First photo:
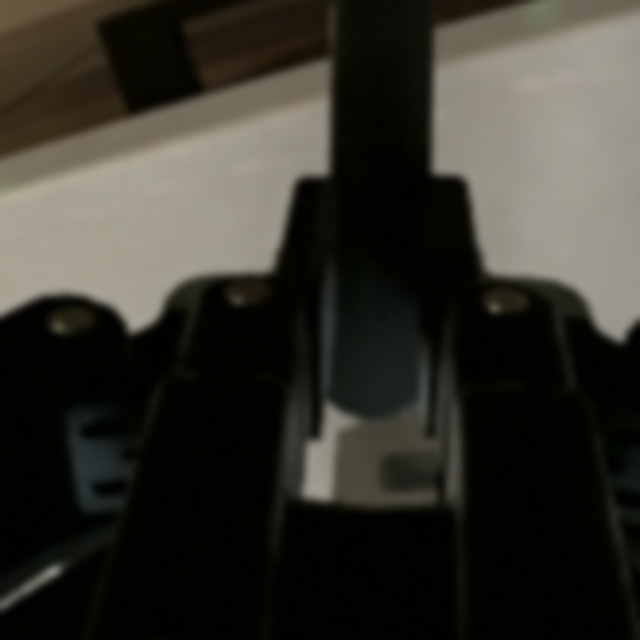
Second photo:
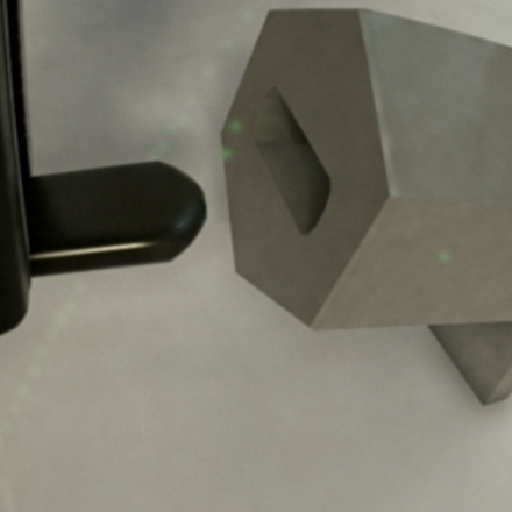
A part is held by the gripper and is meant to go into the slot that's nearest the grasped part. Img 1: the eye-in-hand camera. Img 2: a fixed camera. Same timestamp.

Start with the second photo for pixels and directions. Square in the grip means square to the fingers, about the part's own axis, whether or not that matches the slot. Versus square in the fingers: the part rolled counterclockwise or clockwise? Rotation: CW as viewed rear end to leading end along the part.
counterclockwise

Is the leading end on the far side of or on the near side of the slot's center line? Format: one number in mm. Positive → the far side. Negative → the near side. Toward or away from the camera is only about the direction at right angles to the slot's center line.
-7.1

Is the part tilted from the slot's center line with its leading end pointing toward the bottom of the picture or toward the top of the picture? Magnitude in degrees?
up, 7 degrees

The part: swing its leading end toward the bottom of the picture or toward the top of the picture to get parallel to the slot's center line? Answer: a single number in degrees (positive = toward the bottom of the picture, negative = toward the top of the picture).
7

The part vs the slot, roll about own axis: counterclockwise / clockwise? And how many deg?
counterclockwise, 11 degrees

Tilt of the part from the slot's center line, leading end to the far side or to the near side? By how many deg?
near side, 19 degrees

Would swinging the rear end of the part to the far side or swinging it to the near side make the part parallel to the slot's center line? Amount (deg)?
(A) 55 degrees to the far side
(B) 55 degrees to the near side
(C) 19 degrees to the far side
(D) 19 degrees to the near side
D
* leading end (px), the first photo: (374, 419)
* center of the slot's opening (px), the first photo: (441, 468)
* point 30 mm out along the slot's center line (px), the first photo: (417, 335)
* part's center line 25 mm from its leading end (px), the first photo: (378, 271)
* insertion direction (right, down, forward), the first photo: [0.17, 0.82, 0.55]
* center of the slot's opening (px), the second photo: (288, 157)
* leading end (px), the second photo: (205, 203)
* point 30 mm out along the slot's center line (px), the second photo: (37, 148)
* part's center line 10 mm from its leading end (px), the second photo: (110, 213)
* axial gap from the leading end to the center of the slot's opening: 13.4 mm
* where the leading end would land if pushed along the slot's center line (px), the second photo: (316, 207)
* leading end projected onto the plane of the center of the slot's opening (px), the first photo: (386, 474)
